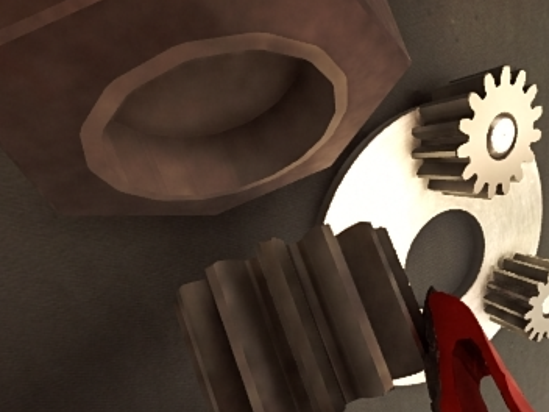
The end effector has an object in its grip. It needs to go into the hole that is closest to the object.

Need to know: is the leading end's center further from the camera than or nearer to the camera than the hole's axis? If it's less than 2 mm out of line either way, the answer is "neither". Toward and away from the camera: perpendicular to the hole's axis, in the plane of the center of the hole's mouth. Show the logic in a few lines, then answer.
Leading end at (287, 271), hole at (233, 142)
Gap along the axis ≈ 27.5 mm
Pushed straight in, it lands at (233, 142)
Its miss has a component of 0.2 px nearer to the camera
Scale that way ≈ 2.75 px/mm
Offset = 0.2 / 2.75 = 0.1 mm
So: neither
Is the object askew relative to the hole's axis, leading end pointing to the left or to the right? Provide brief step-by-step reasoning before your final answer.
Leading end at (287, 271)
20 mm back along its center line: (322, 366)
If it were straight, that would be at (325, 363)
The difference has a component of 3.8 px to the left
At about 5.1 px/mm, that's 3.8 / 5.1 = 0.7 mm
Its tail end leans asin(0.7 / 20) = 2° that way, so its leading end points to the right
So: Right
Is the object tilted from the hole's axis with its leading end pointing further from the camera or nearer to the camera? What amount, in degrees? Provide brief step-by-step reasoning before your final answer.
Leading end at (287, 271)
20 mm back along its center line: (322, 366)
If it were straight, that would be at (325, 363)
The difference has a component of 2.6 px nearer to the camera
At about 0.98 px/mm, that's 2.6 / 0.98 = 2.7 mm
Its tail end leans asin(2.7 / 20) = 8° that way, so its leading end points further from the camera
So: 8° further
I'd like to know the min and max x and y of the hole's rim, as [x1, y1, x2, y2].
[102, 50, 335, 195]
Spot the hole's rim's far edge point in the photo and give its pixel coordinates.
(250, 184)
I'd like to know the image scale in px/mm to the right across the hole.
5.1
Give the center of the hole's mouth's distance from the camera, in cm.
7.4 cm
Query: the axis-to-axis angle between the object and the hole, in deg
8
